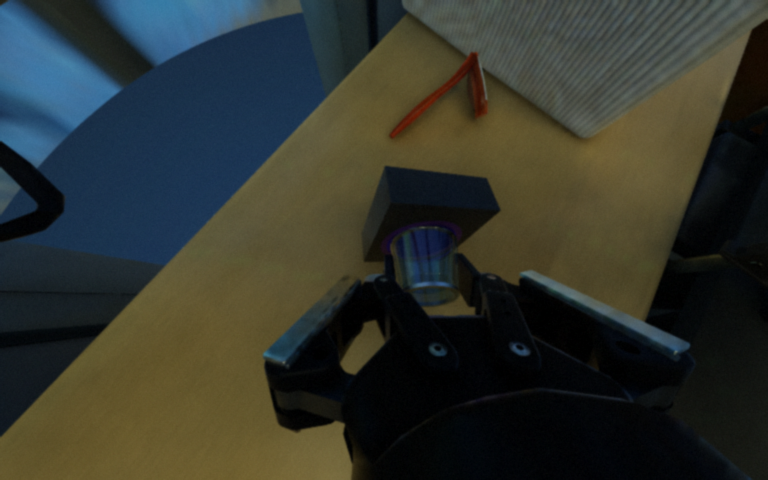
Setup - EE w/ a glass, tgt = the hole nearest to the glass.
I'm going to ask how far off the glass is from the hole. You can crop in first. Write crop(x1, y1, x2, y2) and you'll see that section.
crop(370, 190, 510, 330)
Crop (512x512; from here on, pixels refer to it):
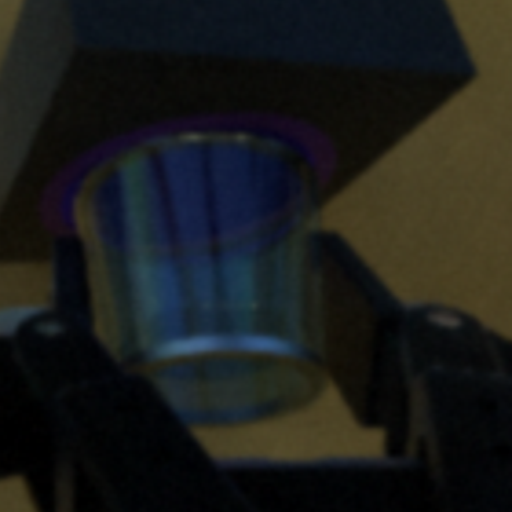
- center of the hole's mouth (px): (185, 193)
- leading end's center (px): (194, 203)
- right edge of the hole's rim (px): (313, 166)
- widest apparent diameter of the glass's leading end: 247 px
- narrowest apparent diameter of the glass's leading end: 132 px
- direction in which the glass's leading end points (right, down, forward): [0.00, -0.82, 0.57]
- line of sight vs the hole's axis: 65 deg
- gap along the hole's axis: 6.8 mm
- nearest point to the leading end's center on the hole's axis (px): (191, 222)
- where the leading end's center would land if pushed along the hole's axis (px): (188, 174)
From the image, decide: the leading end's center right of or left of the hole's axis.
right
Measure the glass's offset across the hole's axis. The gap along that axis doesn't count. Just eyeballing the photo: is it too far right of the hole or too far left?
It's too far right.
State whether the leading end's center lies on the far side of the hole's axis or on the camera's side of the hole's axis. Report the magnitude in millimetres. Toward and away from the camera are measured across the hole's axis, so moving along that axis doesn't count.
camera's side, 9.1 mm
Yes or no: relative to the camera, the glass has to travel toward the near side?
No
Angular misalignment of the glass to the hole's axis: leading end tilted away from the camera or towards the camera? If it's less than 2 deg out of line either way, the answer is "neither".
away
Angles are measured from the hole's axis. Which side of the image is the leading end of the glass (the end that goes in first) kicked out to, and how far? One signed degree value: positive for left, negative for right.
-5°
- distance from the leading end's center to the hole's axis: 9.2 mm
